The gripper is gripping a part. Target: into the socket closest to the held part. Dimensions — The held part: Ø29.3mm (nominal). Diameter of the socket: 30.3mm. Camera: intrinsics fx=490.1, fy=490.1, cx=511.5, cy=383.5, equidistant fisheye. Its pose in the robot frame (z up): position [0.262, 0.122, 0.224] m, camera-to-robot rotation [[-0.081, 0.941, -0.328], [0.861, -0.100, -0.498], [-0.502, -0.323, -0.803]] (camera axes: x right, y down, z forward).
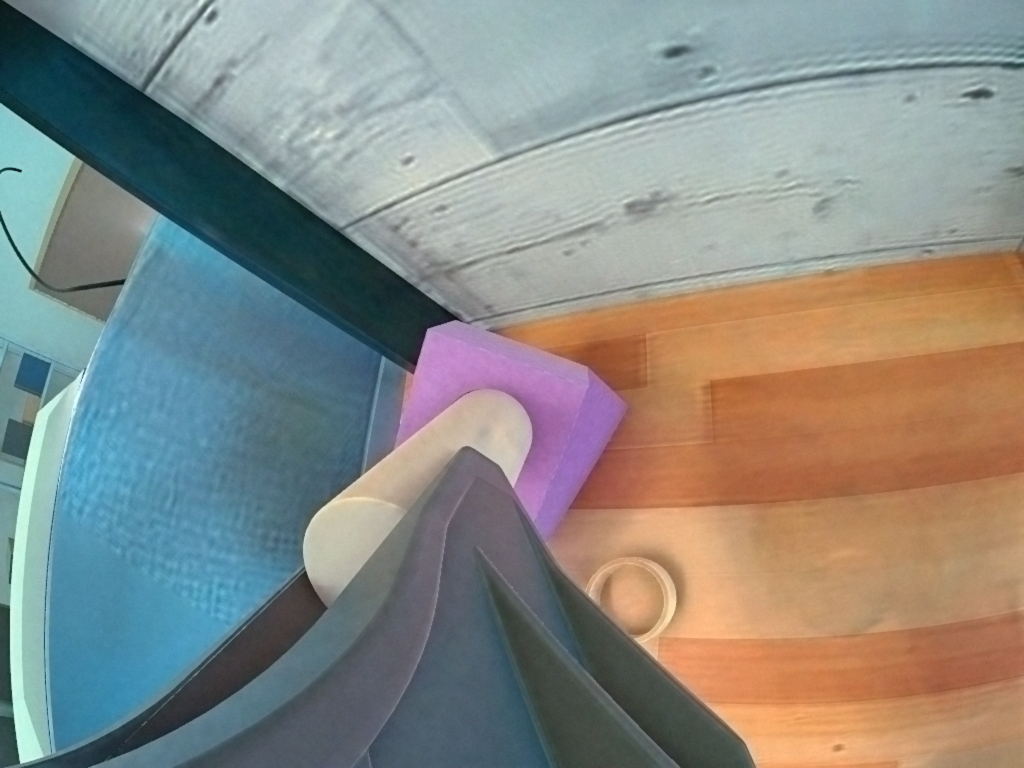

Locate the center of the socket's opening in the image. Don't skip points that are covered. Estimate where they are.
(486, 432)

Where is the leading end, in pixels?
(488, 431)

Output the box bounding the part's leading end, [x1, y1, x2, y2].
[446, 388, 532, 473]

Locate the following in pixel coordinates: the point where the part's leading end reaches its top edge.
(488, 388)

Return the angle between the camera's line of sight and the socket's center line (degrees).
21

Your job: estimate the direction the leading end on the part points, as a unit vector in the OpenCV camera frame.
[0.16, -0.18, 0.97]

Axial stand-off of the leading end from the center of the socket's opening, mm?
2.0 mm

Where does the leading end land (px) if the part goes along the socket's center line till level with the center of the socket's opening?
(489, 430)

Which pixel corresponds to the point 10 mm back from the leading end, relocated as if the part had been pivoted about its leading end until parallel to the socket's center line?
(483, 441)

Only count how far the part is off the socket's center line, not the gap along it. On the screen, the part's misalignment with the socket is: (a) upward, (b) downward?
(a) upward

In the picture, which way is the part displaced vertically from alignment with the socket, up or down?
Up

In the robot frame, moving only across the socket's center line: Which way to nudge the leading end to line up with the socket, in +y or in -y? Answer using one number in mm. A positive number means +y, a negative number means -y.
-1.4

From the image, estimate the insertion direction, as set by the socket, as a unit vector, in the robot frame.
[-0.52, -0.34, -0.78]

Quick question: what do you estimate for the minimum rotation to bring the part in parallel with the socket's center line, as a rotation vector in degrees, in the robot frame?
[-1, 2, 0]

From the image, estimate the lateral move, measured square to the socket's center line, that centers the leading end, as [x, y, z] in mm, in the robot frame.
[0.9, -1.4, 0.0]

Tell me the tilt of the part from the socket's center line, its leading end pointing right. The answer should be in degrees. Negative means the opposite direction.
1

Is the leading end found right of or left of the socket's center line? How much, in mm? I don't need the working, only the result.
1.3 mm right

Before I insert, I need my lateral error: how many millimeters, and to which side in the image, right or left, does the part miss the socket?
1.3 mm, right
